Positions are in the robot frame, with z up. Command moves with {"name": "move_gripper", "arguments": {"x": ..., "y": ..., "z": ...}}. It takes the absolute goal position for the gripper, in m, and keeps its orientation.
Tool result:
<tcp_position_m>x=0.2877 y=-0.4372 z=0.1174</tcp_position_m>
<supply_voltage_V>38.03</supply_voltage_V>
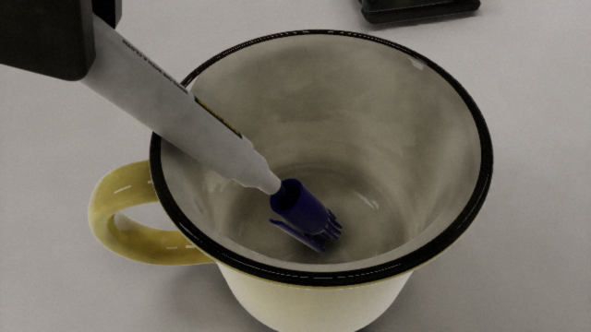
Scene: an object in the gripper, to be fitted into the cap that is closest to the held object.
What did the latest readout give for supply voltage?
38.03 V
